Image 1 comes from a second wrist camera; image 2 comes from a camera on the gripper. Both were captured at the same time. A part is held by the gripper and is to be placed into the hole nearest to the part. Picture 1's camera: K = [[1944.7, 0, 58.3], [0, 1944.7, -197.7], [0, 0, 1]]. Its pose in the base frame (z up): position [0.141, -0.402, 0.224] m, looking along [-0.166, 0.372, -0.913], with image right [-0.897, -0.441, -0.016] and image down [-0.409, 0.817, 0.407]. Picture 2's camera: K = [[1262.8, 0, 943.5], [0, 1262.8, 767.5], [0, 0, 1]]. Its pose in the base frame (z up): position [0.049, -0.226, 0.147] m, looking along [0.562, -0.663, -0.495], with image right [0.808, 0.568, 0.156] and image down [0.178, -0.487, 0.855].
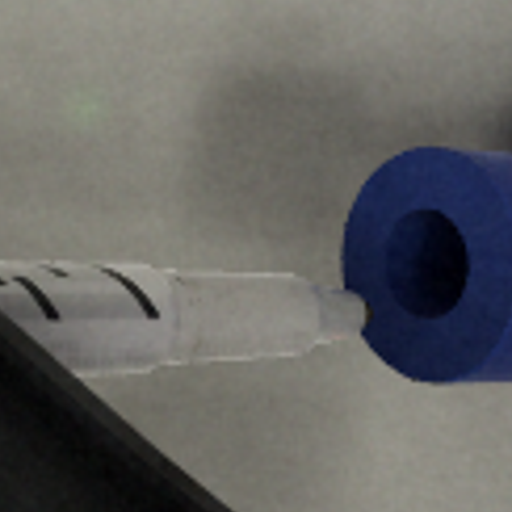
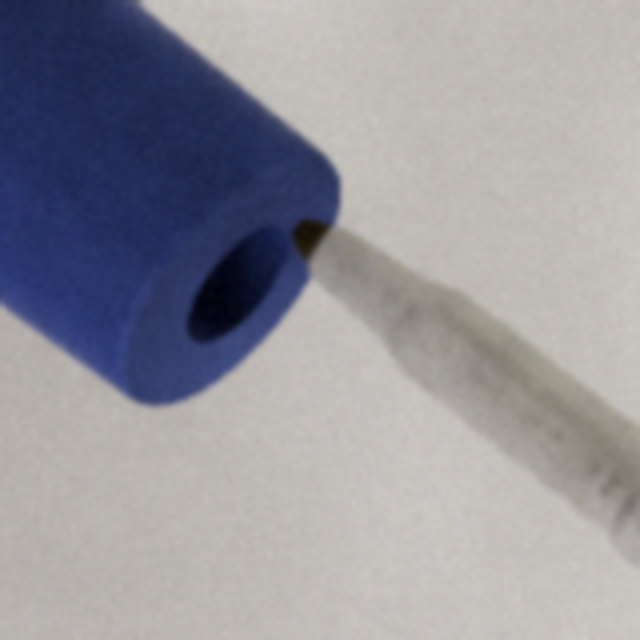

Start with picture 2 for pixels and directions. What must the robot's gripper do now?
Shift the part 6 mm toward the bottom of the picture and 5 mm further from the camera. Then push it straight in.
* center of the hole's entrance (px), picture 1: (425, 263)
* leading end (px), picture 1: (367, 313)
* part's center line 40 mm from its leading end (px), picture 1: (73, 319)
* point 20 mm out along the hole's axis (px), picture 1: (291, 258)
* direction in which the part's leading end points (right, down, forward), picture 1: [0.78, 0.15, 0.61]
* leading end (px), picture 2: (298, 227)
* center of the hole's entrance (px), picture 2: (239, 285)
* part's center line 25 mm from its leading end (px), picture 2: (579, 445)
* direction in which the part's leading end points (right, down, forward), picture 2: [-0.77, -0.59, -0.23]
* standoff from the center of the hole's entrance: 2 mm
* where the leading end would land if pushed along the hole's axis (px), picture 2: (268, 204)
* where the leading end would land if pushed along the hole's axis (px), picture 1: (383, 313)
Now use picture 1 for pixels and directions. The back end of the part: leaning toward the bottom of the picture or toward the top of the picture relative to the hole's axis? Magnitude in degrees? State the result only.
down, 1°
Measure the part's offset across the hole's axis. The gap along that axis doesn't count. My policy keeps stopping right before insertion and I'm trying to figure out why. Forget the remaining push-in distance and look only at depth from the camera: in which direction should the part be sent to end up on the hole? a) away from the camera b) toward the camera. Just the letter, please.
b
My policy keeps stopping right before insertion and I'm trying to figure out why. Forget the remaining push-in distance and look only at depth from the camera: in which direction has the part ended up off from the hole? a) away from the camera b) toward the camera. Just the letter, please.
a
